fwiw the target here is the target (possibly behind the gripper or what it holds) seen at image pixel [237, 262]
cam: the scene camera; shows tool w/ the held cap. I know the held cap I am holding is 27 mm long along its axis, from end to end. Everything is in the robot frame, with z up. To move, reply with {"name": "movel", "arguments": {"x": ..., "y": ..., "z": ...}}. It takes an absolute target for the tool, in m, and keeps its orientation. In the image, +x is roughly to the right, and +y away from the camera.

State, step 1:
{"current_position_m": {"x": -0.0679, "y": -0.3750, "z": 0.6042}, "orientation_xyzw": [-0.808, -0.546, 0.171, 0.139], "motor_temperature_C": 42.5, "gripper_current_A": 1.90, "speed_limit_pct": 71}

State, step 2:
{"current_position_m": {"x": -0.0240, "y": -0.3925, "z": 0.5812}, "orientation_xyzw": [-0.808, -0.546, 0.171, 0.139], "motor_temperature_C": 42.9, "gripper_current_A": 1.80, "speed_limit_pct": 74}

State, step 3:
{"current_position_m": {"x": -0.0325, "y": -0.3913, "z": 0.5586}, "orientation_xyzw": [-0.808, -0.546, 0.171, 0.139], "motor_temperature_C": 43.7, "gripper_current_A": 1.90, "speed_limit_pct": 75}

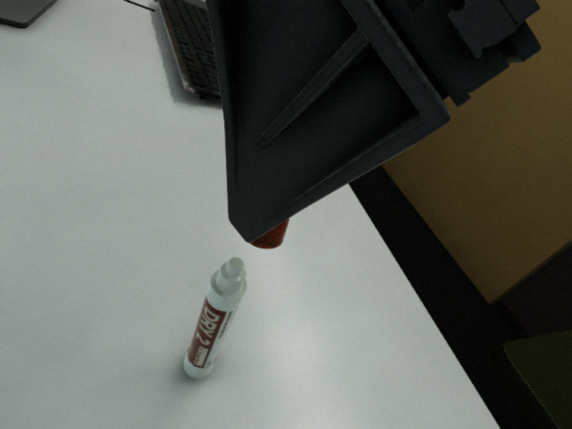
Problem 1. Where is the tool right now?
{"x": -0.0325, "y": -0.3913, "z": 0.5586}

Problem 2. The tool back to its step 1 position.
{"name": "movel", "arguments": {"x": -0.0679, "y": -0.3750, "z": 0.6042}}

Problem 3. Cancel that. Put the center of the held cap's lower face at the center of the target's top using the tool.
{"name": "movel", "arguments": {"x": -0.0392, "y": -0.3917, "z": 0.5400}}
